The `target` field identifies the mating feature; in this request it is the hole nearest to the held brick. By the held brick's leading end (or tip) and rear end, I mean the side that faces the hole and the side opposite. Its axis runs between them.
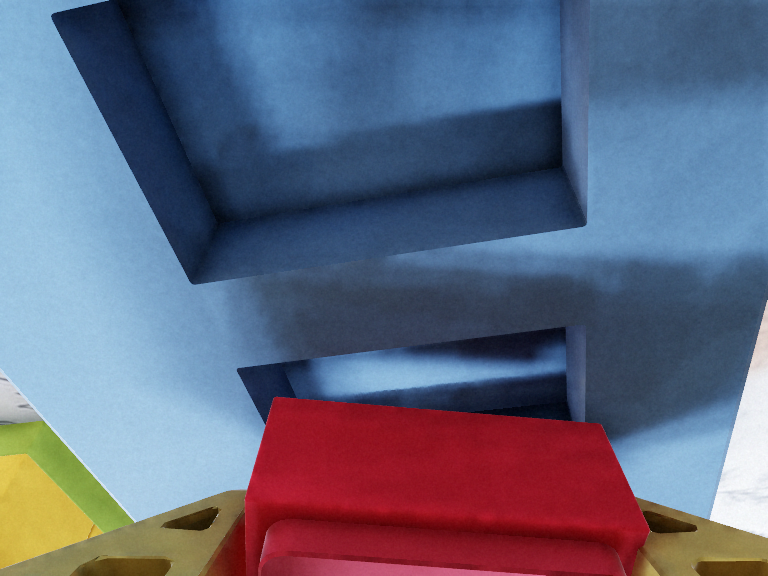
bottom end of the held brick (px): [425, 489]
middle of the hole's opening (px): [422, 421]
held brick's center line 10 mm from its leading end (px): [428, 543]
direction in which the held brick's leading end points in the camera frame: [0.02, -0.46, 0.89]
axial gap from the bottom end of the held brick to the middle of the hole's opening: 7.9 mm
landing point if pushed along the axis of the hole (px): [424, 447]
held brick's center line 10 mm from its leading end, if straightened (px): [427, 552]

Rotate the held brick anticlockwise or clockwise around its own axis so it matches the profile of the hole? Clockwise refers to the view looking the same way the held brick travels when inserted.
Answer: anticlockwise

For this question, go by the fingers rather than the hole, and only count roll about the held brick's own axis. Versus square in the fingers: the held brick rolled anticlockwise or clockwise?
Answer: clockwise

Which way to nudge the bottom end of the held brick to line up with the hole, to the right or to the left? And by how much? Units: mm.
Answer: 0.2 mm left

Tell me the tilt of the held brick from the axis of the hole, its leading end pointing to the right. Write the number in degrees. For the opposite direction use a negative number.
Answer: -1

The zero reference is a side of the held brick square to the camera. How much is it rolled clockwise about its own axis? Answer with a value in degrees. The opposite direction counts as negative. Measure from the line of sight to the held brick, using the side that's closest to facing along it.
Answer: 10

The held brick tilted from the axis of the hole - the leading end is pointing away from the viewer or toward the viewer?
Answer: away

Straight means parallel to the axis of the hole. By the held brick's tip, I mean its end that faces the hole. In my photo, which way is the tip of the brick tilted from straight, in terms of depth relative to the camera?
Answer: Away from the camera

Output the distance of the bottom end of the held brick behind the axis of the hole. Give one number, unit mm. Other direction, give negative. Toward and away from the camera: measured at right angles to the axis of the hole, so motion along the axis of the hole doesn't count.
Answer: 6.7
